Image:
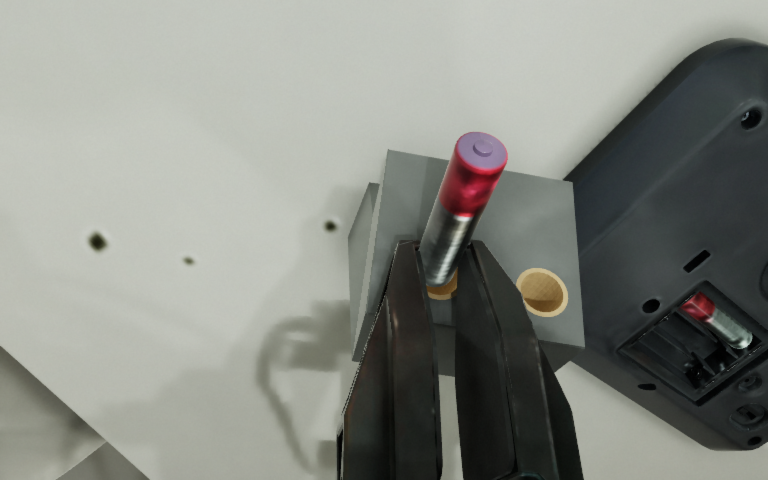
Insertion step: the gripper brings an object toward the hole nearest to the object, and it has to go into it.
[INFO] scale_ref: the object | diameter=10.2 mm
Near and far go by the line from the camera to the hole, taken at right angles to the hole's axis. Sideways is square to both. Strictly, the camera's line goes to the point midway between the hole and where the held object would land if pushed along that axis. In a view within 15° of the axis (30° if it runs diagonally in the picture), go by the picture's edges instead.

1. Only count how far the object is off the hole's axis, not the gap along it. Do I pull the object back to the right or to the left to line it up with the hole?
right
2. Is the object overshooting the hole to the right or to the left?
left
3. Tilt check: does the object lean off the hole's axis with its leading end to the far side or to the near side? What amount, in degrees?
near side, 4°
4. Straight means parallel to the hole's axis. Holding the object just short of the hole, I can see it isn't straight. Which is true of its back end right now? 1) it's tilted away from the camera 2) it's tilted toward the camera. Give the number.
1
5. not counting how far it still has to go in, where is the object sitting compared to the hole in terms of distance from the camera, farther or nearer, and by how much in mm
nearer, 1.7 mm
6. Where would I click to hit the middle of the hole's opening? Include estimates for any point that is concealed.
(438, 274)
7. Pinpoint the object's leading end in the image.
(432, 270)
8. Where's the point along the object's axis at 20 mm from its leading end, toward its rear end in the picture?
(452, 223)
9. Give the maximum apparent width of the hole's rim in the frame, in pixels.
45 px
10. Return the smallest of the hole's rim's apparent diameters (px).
38 px
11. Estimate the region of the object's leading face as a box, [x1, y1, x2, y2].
[412, 253, 452, 288]
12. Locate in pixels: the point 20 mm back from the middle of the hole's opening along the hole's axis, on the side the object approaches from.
(457, 234)
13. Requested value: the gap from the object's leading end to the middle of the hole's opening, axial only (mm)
3.4 mm
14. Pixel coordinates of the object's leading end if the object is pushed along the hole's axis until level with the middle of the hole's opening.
(429, 277)
